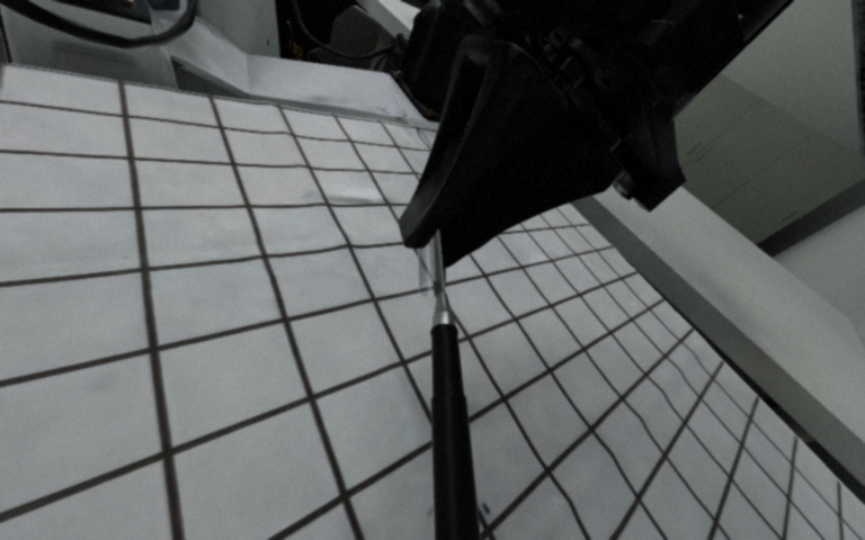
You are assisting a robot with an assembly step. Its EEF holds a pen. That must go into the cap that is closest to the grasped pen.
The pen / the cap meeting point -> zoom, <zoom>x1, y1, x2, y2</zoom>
<zoom>350, 230, 510, 390</zoom>
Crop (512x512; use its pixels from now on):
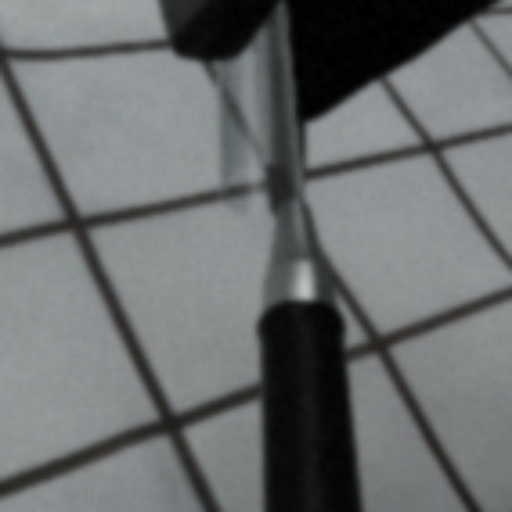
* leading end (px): (293, 208)
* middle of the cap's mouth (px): (260, 191)
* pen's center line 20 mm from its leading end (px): (303, 366)
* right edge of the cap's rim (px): (299, 188)
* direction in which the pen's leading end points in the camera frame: [-0.03, -0.69, 0.73]
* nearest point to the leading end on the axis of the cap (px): (263, 238)
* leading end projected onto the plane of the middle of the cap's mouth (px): (289, 160)

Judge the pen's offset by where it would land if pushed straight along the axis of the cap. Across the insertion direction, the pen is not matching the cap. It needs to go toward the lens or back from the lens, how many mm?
Back from the lens, 5.2 mm.

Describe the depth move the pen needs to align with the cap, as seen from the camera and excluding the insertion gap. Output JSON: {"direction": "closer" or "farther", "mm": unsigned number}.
{"direction": "farther", "mm": 5.2}

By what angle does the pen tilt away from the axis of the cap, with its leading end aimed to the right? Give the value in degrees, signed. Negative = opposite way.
0.9

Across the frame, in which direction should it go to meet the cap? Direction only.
left

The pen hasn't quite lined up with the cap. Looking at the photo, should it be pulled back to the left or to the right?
It should be pulled back to the left.

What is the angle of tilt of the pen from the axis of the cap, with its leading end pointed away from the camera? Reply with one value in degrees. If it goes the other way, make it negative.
4.5

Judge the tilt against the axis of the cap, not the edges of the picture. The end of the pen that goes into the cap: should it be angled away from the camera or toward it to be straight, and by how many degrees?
Toward the camera, 4.5°
